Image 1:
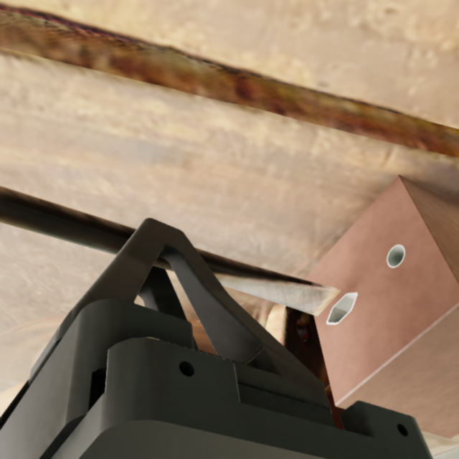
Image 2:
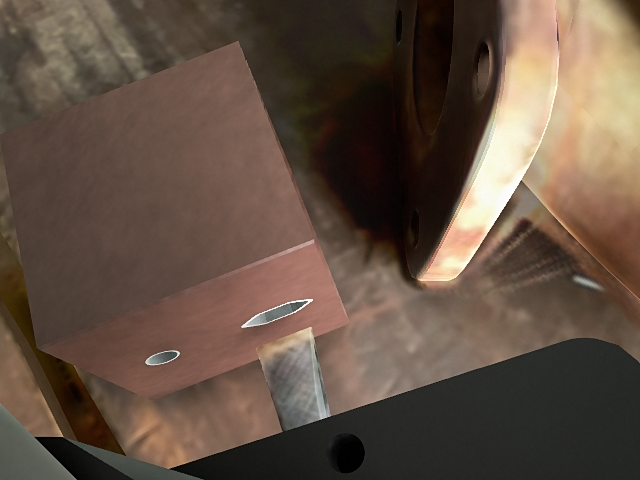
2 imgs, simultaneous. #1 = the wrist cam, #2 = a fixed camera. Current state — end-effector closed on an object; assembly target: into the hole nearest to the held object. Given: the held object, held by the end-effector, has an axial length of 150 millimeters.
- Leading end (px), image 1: (328, 302)
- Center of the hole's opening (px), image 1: (341, 308)
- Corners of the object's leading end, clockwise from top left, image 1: (340, 288), (341, 291), (317, 317), (316, 314)
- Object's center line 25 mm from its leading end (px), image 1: (281, 288)
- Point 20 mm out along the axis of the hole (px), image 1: (303, 294)
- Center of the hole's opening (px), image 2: (277, 313)
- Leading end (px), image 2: (283, 337)
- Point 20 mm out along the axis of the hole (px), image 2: (299, 380)
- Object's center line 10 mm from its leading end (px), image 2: (292, 371)
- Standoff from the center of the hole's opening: 7 mm
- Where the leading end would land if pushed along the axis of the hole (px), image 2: (275, 313)
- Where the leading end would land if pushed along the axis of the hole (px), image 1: (342, 308)
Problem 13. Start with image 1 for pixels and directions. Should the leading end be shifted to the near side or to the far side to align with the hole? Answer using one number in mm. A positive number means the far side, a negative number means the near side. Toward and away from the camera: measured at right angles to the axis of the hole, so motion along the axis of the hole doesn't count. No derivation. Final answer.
0
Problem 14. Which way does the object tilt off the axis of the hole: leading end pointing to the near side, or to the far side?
Far side
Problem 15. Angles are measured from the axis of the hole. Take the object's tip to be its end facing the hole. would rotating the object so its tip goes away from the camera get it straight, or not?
no
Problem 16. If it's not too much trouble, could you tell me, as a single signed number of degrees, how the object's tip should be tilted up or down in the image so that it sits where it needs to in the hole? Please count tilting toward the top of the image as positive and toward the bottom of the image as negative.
-3°
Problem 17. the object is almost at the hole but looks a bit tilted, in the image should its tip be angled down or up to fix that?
its tip should be angled down.
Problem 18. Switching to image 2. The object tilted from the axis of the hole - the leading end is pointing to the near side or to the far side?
Far side
